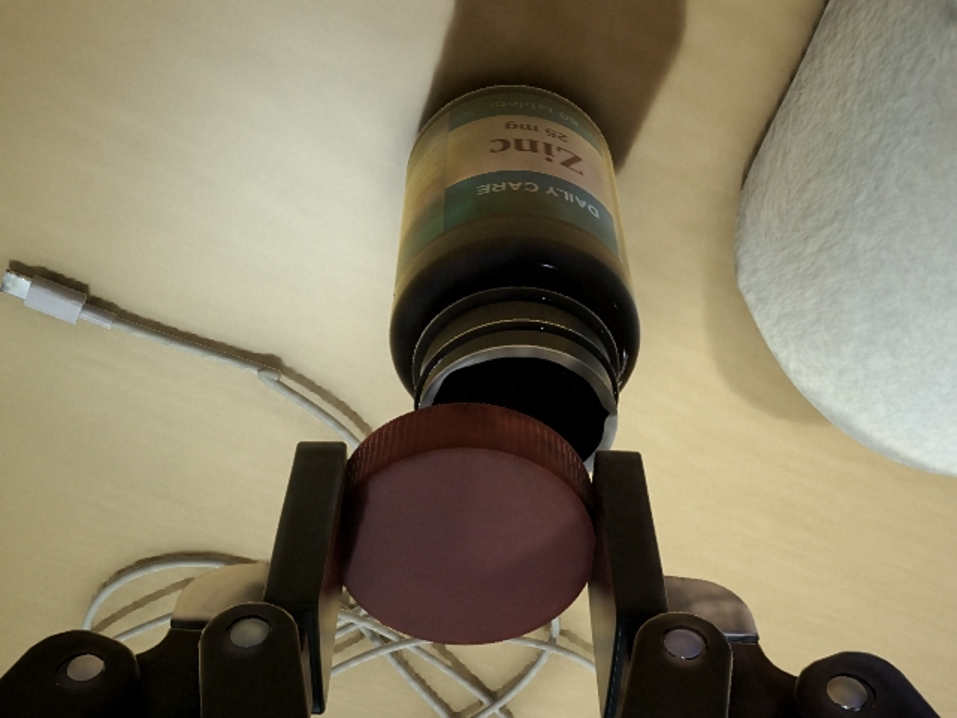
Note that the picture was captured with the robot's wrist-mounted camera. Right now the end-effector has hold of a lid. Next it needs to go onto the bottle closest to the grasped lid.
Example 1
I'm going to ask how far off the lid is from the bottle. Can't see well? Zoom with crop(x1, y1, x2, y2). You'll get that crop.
crop(230, 138, 810, 718)
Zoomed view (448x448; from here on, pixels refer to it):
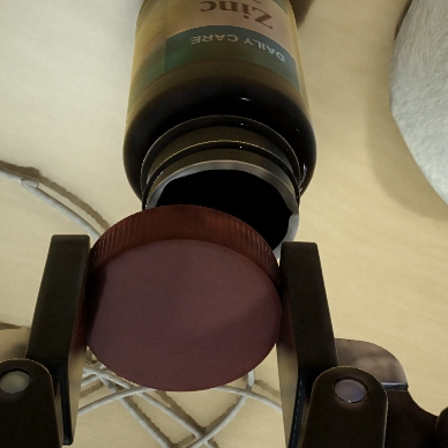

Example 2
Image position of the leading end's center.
(181, 285)

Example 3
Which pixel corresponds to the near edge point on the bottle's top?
(222, 161)

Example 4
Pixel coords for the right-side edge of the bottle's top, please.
(300, 223)

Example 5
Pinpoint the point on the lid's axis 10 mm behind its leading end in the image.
(181, 318)

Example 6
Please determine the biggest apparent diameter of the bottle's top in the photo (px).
155 px

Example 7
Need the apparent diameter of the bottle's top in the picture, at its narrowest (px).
115 px

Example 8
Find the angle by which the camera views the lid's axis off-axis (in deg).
40.1°

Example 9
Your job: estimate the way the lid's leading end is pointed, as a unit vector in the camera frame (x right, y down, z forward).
[0.00, -0.54, 0.84]

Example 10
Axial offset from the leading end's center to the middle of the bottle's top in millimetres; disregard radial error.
19.3 mm

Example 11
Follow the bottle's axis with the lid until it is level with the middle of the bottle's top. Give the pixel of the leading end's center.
(182, 222)

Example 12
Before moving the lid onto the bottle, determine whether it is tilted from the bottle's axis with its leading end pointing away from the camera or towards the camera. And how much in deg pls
Away, 6.0°

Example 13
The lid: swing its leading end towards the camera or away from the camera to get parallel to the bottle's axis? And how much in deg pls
Towards, 6.0°

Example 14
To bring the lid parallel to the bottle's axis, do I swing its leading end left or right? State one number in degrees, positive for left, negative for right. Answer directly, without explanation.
-0.6

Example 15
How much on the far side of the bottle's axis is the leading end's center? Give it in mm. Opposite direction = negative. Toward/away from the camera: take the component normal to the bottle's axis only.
-0.3
